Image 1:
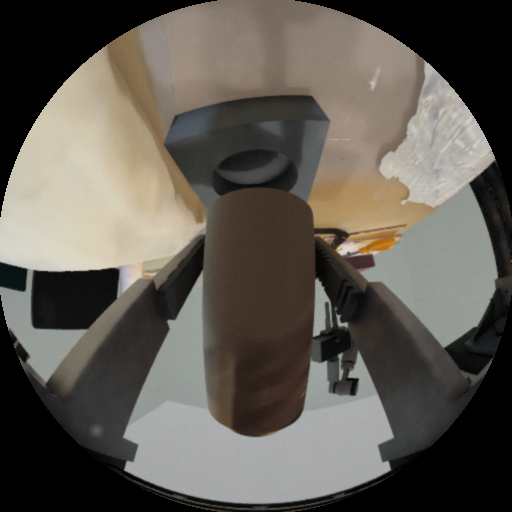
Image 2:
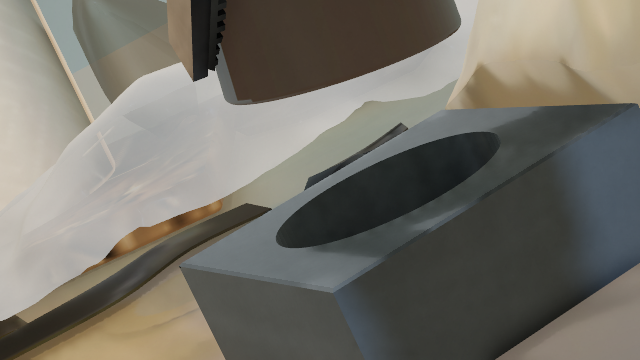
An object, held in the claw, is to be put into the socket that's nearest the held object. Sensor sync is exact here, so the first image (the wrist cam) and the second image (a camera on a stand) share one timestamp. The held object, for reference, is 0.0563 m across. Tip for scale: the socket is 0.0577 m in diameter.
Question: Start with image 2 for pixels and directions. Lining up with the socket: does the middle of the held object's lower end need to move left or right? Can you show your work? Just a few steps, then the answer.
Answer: Leading end at [344, 64], socket at [387, 188]
Gap along the axis ≈ 32.3 mm
Pushed straight in, it lands at [402, 190]
Its miss has a component of 13.1 px right
Scale that way ≈ 4.3 px/mm
Offset = 13.1 / 4.3 = 3.0 mm
=> Left
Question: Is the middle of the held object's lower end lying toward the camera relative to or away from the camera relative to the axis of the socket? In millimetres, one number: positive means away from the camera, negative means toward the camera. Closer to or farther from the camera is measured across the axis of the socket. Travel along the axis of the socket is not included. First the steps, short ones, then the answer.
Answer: Image 2: leading end at [344, 64], socket at [387, 188]
Image 1: leading end at [260, 217], socket at [255, 181]
Let g be the gap along the axis, d the offset away from image 2's camera, and s the offset to the right in image 2
s ≈ 3.0 mm
In image 2 it looks 29.4 mm out along the axis: 0.97 g + 0.24 d = 29.4
In image 1 it looks 0.5 mm across the axis (right is positive): -0.4 d - 0.92 s = 0.5
Solving: g = 32.3 mm, d = -8.2 mm
=> -8.2
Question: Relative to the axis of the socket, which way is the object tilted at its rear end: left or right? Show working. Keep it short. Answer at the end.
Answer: Leading end at [344, 64]
10 mm back along its center line: [330, 23]
If it were straight, that would be at [326, 25]
The difference has a component of 4.9 px right
At about 4.45 px/mm, that's 4.9 / 4.45 = 1.1 mm
Its rear end leans asin(1.1 / 10) = 6° that way, so its leading end points left
=> Right
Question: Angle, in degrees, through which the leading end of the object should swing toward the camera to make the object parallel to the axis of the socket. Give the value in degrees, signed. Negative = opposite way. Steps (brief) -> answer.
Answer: If it were straight, the object would be seen about 80° from end-on
It's seen about 82° from end-on
Its rear end leans 82 - 80 = 2° away from the camera, so its leading end points toward the camera
=> -2
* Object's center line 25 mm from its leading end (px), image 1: [259, 262]
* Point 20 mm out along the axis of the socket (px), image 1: [258, 206]
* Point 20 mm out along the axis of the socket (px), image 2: [351, 112]
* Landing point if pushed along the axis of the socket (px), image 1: [254, 173]
